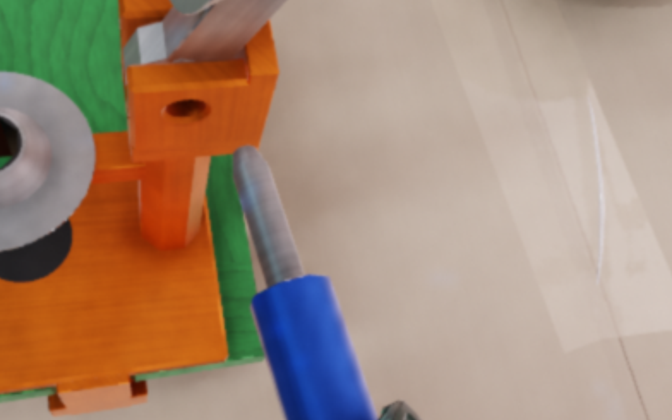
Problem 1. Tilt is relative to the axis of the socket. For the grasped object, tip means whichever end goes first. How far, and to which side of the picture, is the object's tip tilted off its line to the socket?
7° to the left
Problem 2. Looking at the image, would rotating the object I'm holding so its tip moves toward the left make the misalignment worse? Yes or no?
Yes
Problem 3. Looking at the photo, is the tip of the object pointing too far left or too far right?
It's pointing too far left.
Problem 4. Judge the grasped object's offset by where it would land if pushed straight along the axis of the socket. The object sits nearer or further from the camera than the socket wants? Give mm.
Further, 1.2 mm.
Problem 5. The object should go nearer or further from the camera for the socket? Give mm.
Nearer, 1.2 mm.
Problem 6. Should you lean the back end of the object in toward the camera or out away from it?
away
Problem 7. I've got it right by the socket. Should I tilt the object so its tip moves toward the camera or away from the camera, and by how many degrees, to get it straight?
Tip toward the camera, 2°
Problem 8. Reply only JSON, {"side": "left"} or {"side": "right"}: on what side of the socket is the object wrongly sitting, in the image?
{"side": "right"}
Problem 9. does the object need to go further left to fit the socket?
yes
